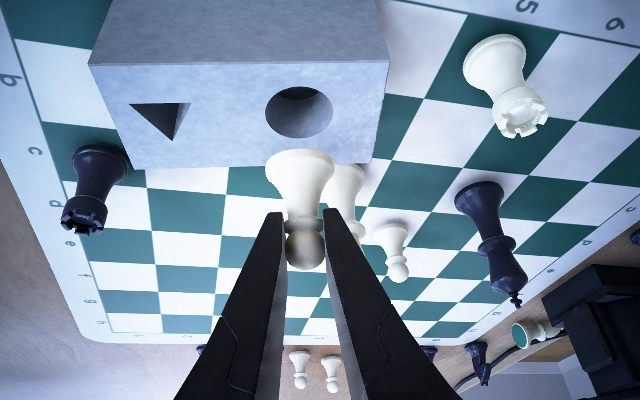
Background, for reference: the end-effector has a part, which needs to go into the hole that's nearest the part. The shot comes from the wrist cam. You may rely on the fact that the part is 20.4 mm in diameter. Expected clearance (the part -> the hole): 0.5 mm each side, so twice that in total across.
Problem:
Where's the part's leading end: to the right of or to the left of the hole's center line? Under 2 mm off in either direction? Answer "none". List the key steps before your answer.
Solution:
Leading end at (299, 163), hole at (299, 114)
Gap along the axis ≈ 17.1 mm
Pushed straight in, it lands at (297, 124)
Its miss has a component of 2.3 px to the left
Scale that way ≈ 3.15 px/mm
Offset = 2.3 / 3.15 = 0.7 mm
=> none
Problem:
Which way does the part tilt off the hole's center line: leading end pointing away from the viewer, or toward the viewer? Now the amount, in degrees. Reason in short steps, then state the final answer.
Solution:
Leading end at (299, 163)
30 mm back along its center line: (305, 261)
If it were straight, that would be at (304, 250)
The difference has a component of 13.6 px away from the viewer
At about 1.92 px/mm, that's 13.6 / 1.92 = 7.1 mm
Its back end leans asin(7.1 / 30) = 14° that way, so its leading end points toward the viewer
=> toward, 14°
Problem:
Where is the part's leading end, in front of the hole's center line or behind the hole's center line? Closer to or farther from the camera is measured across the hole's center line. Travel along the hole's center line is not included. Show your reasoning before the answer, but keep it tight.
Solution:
Leading end at (299, 163), hole at (299, 114)
Gap along the axis ≈ 17.1 mm
Pushed straight in, it lands at (297, 124)
Its miss has a component of 9.9 px away from the viewer
Scale that way ≈ 2.36 px/mm
Offset = 9.9 / 2.36 = 4.2 mm
=> behind
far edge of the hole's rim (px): (300, 138)
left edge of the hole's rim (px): (265, 115)
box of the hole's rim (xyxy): [265, 86, 333, 138]
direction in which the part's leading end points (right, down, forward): [-0.07, -0.91, 0.40]
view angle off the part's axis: 62°
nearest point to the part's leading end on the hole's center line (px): (301, 153)
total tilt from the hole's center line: 14°
